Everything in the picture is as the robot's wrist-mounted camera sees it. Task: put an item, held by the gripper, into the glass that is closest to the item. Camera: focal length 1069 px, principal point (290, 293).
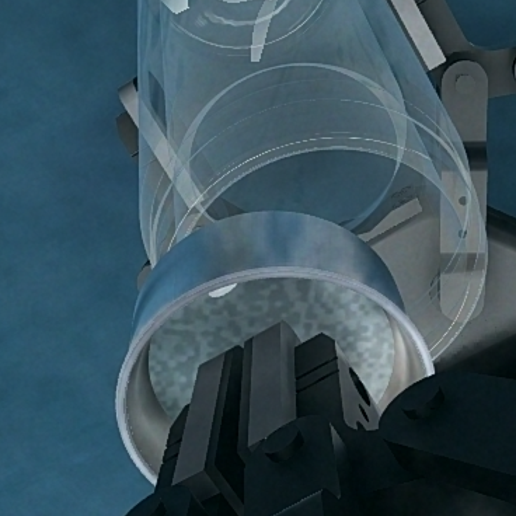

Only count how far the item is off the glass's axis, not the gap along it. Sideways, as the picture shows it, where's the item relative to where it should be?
Too far left
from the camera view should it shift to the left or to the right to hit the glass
to the right
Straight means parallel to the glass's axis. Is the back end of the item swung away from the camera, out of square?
No
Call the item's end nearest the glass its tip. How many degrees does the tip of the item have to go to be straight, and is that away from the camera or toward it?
4°, toward the camera
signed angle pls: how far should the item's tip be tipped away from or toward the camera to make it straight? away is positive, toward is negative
-4°
